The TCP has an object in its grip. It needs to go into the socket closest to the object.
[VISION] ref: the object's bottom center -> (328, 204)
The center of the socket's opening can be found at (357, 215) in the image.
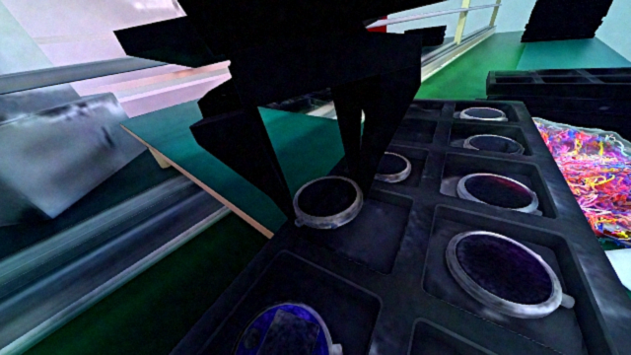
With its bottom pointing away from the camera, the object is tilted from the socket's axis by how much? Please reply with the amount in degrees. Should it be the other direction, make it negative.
-1
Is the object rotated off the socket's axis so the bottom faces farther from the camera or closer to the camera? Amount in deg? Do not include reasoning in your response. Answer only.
closer, 1°
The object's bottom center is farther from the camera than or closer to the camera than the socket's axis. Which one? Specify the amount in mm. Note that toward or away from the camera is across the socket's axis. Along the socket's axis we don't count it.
farther, 0.4 mm
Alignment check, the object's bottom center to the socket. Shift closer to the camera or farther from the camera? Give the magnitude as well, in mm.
closer, 0.4 mm
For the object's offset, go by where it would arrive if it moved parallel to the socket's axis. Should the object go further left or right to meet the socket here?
right
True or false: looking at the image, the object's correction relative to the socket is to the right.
True
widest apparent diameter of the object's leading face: 68 px
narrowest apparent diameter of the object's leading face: 45 px
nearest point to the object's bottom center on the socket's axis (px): (357, 203)
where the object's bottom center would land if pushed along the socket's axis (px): (329, 215)
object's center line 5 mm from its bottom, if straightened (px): (327, 198)
